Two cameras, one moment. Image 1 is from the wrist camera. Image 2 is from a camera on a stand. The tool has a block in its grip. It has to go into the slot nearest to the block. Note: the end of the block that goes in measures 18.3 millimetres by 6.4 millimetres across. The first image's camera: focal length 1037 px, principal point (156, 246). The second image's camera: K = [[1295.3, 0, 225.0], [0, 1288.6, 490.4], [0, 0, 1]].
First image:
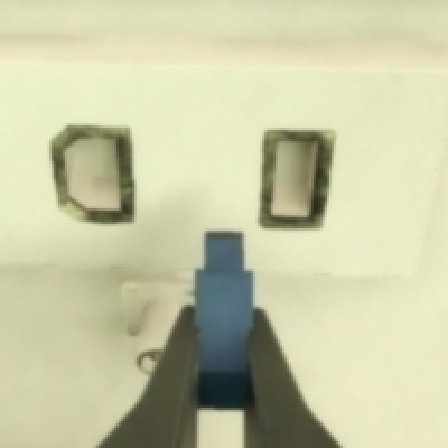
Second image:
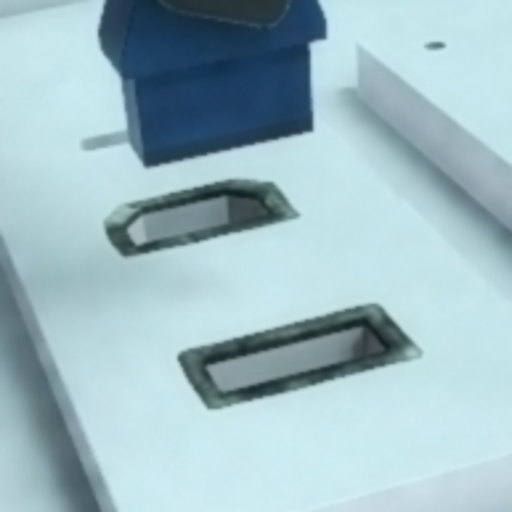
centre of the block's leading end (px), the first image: (222, 269)
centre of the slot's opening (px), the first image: (294, 182)
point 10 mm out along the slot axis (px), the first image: (295, 220)
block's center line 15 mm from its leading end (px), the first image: (222, 336)
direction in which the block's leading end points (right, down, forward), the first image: [0.05, -0.71, 0.70]
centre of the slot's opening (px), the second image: (295, 353)
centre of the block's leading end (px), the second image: (221, 138)
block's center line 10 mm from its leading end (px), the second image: (212, 43)
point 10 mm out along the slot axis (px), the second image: (290, 271)
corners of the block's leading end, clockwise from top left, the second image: (129, 144), (292, 109), (313, 131), (145, 168)
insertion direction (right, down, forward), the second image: [0.09, 0.78, 0.62]
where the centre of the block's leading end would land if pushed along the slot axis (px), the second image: (237, 305)
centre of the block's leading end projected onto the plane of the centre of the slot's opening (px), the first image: (225, 189)
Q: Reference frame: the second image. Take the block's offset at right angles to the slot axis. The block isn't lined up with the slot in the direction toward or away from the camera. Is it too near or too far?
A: Too far
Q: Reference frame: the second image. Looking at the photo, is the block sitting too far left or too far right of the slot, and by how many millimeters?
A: Too far left, 6 mm
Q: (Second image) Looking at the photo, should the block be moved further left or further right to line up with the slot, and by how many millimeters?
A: Further right, 6 mm
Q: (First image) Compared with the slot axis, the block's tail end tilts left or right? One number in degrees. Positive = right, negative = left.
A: 1
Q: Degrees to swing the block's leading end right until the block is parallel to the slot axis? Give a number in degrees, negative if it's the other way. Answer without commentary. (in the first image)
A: 1
